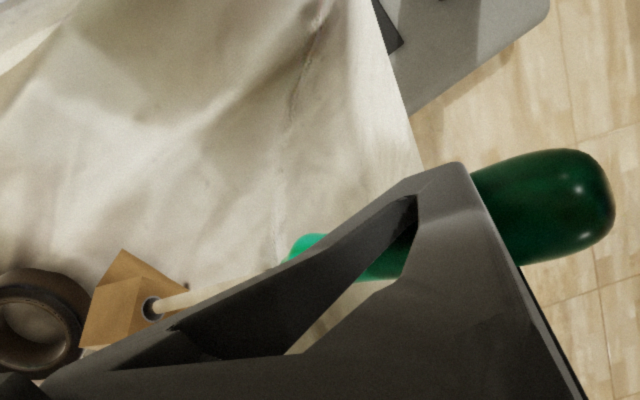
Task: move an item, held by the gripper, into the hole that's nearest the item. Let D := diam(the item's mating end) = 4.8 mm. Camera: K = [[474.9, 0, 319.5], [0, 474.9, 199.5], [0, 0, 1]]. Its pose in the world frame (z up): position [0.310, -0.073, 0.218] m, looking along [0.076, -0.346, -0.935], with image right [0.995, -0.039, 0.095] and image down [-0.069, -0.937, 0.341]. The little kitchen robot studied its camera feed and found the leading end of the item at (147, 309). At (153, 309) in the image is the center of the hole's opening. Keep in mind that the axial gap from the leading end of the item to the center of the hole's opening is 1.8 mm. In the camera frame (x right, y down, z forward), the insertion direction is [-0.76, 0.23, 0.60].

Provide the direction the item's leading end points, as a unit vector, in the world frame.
[-0.73, -0.44, -0.53]

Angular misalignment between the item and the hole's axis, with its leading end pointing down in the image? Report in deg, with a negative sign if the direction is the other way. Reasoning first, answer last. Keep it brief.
Leading end at (147, 309)
50 mm back along its center line: (238, 285)
If it were straight, that would be at (238, 294)
The difference has a component of 8.2 px up in the image
At about 3.38 px/mm, that's 8.2 / 3.38 = 2.4 mm
Its back end leans asin(2.4 / 50) = 3° that way, so its leading end points down in the image
Answer: 3

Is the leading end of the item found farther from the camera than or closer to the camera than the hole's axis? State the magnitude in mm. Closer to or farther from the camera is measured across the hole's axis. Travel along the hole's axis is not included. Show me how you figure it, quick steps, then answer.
Leading end at (147, 309), hole at (153, 309)
Gap along the axis ≈ 1.8 mm
Pushed straight in, it lands at (145, 310)
Its miss has a component of 8.4 px closer to the camera
Scale that way ≈ 2.5 px/mm
Offset = 8.4 / 2.5 = 3.4 mm
Answer: 3.4 mm closer

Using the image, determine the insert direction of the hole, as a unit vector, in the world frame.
[-0.73, -0.40, -0.56]

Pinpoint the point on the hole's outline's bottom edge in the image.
(154, 320)

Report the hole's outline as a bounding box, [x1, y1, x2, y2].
[143, 297, 163, 320]

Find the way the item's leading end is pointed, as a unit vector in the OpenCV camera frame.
[-0.76, 0.28, 0.59]

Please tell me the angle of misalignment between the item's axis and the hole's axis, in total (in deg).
3
